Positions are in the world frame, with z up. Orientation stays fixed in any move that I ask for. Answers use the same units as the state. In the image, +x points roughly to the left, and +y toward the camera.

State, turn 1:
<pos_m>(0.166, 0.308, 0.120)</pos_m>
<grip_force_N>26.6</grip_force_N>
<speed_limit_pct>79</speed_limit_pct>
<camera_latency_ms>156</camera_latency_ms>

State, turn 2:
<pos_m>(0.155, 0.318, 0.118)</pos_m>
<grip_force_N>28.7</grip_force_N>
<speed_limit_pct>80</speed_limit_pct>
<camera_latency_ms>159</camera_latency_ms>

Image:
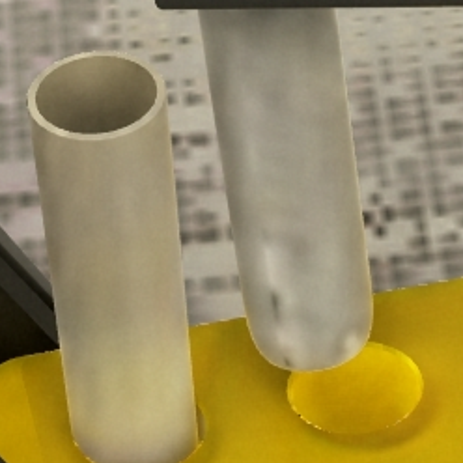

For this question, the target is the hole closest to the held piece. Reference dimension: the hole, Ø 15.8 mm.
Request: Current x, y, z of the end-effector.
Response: (0.155, 0.318, 0.118)

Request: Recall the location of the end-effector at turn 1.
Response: (0.166, 0.308, 0.120)
